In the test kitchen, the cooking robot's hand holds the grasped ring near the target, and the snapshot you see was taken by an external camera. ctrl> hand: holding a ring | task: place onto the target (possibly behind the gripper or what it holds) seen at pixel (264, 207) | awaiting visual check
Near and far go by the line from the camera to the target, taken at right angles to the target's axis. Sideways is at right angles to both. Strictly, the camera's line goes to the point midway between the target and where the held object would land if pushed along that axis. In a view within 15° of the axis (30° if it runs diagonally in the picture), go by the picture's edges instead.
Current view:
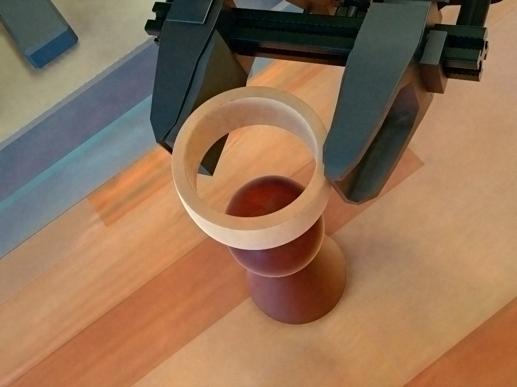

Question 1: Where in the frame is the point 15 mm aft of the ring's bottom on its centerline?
(250, 155)

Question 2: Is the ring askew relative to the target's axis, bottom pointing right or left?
Left

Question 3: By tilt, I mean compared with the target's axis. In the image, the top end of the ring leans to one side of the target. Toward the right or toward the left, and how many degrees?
Toward the right, 4°

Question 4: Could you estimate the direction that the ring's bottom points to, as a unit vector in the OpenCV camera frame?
[0.11, 0.39, 0.92]

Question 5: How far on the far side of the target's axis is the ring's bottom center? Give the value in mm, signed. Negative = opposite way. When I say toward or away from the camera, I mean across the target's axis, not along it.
4.1

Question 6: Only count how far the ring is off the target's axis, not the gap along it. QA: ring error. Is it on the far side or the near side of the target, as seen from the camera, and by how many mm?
Far side, 4.1 mm

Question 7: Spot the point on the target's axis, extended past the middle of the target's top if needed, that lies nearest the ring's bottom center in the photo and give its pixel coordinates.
(258, 193)

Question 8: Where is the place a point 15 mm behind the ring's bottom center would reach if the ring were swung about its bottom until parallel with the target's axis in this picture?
(246, 156)

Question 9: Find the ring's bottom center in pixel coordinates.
(257, 179)

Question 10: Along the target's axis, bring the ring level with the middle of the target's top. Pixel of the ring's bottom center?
(263, 193)

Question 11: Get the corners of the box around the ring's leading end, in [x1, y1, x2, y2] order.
[183, 113, 332, 250]

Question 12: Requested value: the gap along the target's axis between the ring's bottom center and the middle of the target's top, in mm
10.2 mm

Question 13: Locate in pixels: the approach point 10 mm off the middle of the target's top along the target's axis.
(258, 193)
